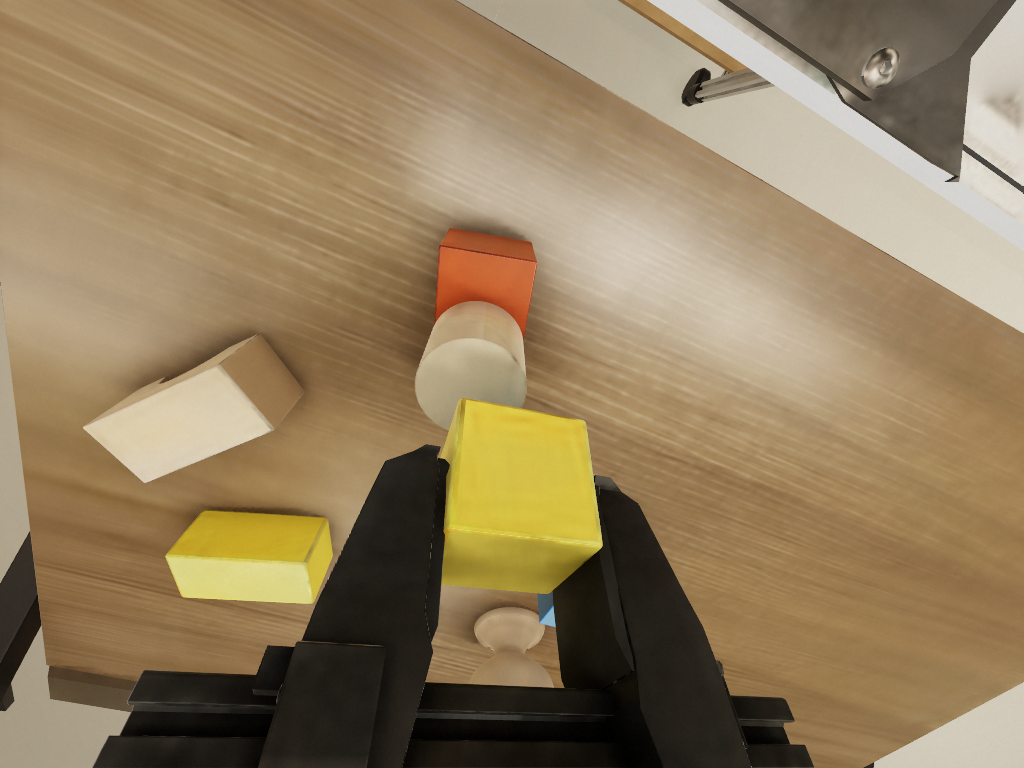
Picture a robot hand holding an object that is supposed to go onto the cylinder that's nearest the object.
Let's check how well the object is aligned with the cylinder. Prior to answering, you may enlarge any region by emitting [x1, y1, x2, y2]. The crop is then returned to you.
[240, 250, 660, 670]
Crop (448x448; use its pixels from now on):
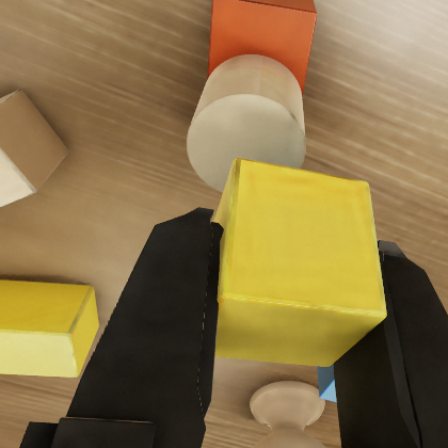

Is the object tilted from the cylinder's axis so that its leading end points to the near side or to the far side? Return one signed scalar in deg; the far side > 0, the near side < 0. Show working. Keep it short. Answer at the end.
If it were straight, the object would be seen about 37° from end-on
It's seen about 55° from end-on
Its back end leans 55 - 37 = 18° to the far side, so its leading end points to the near side
=> -18

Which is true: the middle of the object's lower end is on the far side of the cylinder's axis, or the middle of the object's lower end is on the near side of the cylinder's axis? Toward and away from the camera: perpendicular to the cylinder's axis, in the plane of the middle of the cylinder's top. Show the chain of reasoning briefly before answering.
Leading end at [284, 207], cylinder at [246, 149]
Gap along the axis ≈ 14.3 mm
Pushed straight on, it lands at [284, 173]
Its miss has a component of 21.4 px to the far side
Scale that way ≈ 3.39 px/mm
Offset = 21.4 / 3.39 = 6.3 mm
=> Far side

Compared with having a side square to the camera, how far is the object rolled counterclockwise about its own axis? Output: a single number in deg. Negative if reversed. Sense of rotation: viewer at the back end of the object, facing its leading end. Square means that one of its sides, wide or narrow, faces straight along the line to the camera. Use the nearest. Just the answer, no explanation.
-16
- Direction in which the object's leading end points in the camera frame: [0.00, -0.74, 0.68]
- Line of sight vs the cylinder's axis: 30°
